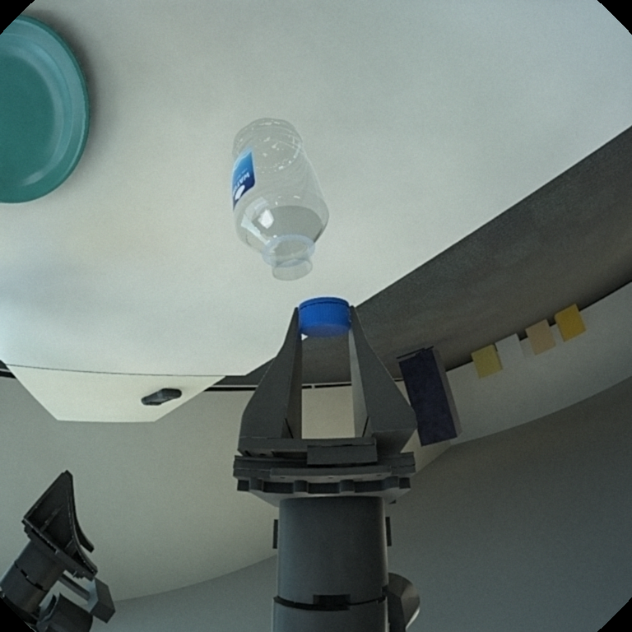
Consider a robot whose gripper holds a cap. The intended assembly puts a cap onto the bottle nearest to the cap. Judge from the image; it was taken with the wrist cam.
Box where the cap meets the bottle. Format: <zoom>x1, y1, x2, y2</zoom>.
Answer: <zoom>240, 200, 390, 350</zoom>
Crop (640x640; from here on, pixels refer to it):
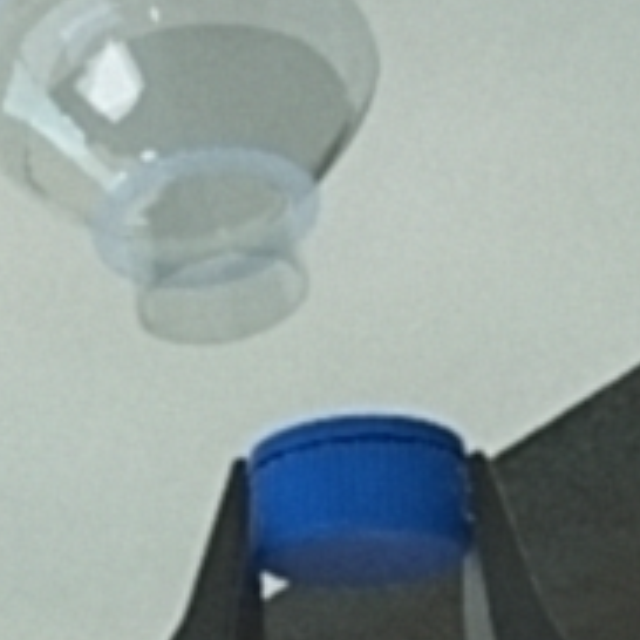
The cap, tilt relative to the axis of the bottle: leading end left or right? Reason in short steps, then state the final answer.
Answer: Leading end at [356, 455]
10 mm back along its center line: [361, 524]
If it were straight, that would be at [373, 521]
The difference has a component of 12.3 px left
At about 7.42 px/mm, that's 12.3 / 7.42 = 1.7 mm
Its back end leans asin(1.7 / 10) = 10° that way, so its leading end points right
So: Right
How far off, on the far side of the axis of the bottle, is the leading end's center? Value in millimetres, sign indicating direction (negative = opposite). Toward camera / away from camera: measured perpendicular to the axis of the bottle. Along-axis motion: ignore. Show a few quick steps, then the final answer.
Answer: Leading end at [356, 455], bottle at [223, 298]
Gap along the axis ≈ 19.9 mm
Pushed straight on, it lands at [325, 333]
Its miss has a component of 56.7 px farther from the camera
Scale that way ≈ 3.67 px/mm
Offset = 56.7 / 3.67 = 15.4 mm
So: 15.4
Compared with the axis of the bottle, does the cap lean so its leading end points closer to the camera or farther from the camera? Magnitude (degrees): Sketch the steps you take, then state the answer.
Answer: Leading end at [356, 455]
10 mm back along its center line: [361, 524]
If it were straight, that would be at [373, 521]
The difference has a component of 1.3 px farther from the camera
At about 2.62 px/mm, that's 1.3 / 2.62 = 0.5 mm
Its back end leans asin(0.5 / 10) = 3° that way, so its leading end points closer to the camera
So: 3 deg closer
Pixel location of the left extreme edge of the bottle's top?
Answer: [135, 319]
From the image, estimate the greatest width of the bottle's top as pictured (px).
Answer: 178
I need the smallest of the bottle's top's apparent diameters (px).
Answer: 93
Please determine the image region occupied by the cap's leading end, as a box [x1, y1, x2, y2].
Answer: [246, 412, 465, 492]
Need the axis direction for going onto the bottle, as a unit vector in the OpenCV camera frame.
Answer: [-0.21, -0.90, 0.38]
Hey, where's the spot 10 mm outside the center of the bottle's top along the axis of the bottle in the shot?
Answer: [236, 362]
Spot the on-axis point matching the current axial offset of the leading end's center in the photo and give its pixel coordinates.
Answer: [250, 430]
